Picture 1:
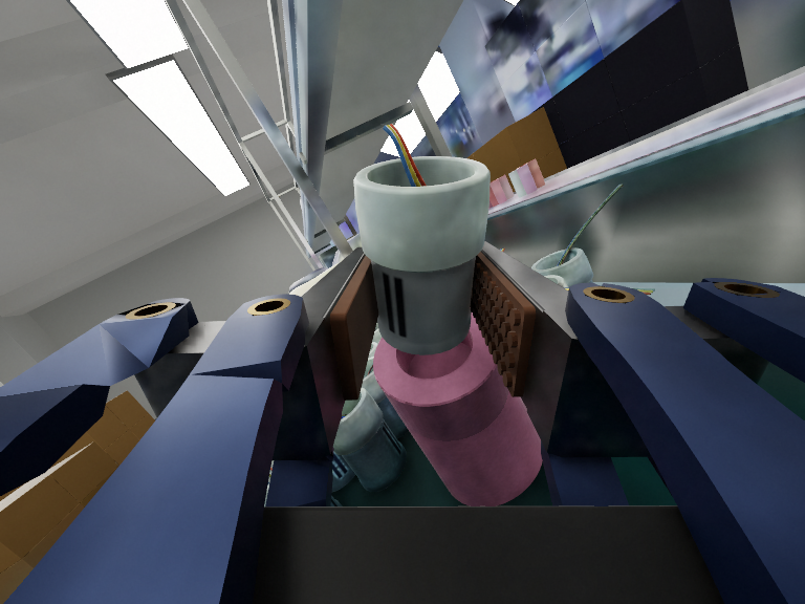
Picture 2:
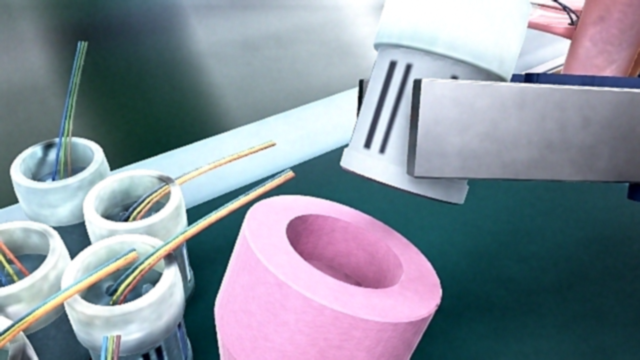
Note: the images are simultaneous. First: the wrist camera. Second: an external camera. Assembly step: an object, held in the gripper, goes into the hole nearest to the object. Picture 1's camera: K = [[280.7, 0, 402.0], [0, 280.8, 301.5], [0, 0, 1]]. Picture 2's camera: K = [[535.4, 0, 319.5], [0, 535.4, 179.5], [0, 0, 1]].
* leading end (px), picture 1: (423, 321)
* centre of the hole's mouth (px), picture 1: (433, 345)
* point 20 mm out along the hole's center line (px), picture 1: (419, 312)
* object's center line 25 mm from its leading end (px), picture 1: (422, 262)
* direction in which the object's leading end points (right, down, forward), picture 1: [0.06, 0.79, 0.61]
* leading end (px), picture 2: (400, 184)
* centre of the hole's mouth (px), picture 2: (345, 248)
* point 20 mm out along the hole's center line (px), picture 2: (373, 185)
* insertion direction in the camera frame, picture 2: [-0.35, 0.86, 0.36]
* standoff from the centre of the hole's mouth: 22 mm
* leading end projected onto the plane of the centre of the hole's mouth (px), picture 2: (369, 251)
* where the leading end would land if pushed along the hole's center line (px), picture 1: (438, 357)

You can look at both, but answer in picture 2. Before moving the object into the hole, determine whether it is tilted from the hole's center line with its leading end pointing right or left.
right

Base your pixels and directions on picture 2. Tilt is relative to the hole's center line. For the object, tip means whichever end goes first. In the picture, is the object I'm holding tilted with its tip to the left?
No

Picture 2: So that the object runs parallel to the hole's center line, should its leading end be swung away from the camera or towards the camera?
away

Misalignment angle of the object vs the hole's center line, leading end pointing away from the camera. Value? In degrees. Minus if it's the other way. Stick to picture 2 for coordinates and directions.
-14

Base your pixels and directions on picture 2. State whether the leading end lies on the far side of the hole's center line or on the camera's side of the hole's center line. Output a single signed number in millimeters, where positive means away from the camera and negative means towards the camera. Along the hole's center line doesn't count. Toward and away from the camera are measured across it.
5
